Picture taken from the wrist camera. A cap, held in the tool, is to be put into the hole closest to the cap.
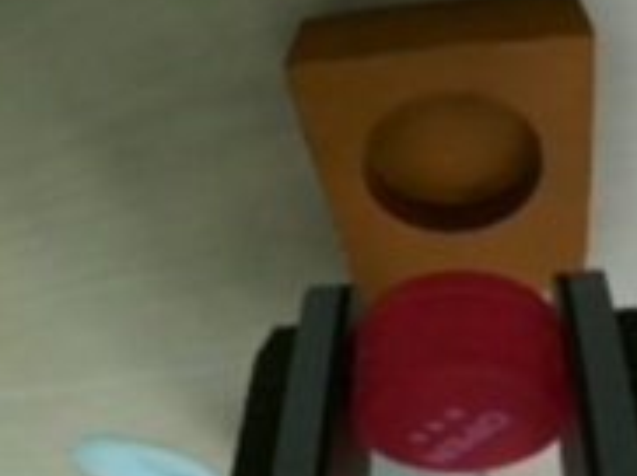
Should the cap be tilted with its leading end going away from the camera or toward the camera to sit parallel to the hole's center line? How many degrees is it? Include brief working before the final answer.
Leading end at (458, 338)
10 mm back along its center line: (459, 398)
If it were straight, that would be at (459, 399)
The difference has a component of 0.6 px toward the camera
At about 3.77 px/mm, that's 0.6 / 3.77 = 0.2 mm
Its back end leans asin(0.2 / 10) = 1° that way, so its leading end points away from the camera
Answer: Toward, 1 degree
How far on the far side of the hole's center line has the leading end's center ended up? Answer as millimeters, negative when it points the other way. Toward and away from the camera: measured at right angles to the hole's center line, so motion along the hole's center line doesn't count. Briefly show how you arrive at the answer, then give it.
Leading end at (458, 338), hole at (452, 168)
Gap along the axis ≈ 41.5 mm
Pushed straight in, it lands at (453, 156)
Its miss has a component of 11.3 px toward the camera
Scale that way ≈ 4.14 px/mm
Offset = 11.3 / 4.14 = 2.7 mm
Answer: -2.7
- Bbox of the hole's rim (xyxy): [360, 90, 543, 232]
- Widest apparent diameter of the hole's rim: 183 px
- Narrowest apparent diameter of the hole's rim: 142 px
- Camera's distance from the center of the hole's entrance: 12.1 cm
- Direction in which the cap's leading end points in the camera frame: [0.00, -0.74, 0.67]
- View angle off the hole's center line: 39 degrees
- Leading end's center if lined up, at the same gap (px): (456, 349)
